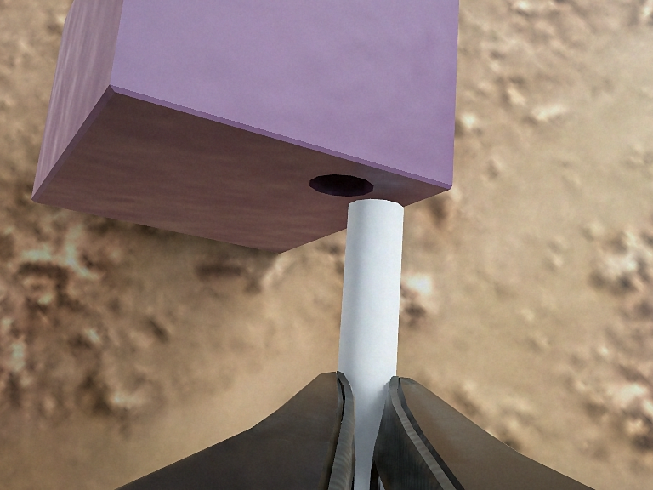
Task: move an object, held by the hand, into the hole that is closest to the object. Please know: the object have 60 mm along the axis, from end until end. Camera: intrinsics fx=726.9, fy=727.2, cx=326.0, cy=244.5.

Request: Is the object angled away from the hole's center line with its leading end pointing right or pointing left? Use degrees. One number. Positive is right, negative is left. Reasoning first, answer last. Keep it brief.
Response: Leading end at (375, 207)
30 mm back along its center line: (363, 425)
If it were straight, that would be at (362, 425)
The difference has a component of 1.6 px right
At about 7.62 px/mm, that's 1.6 / 7.62 = 0.2 mm
Its tail end leans asin(0.2 / 30) = 0° that way
=> 0
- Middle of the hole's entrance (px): (341, 185)
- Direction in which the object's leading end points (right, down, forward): [0.07, -0.97, 0.25]
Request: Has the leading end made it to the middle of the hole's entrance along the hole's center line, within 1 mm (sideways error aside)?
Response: No
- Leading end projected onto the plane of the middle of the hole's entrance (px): (376, 189)
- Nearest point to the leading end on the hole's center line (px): (339, 204)
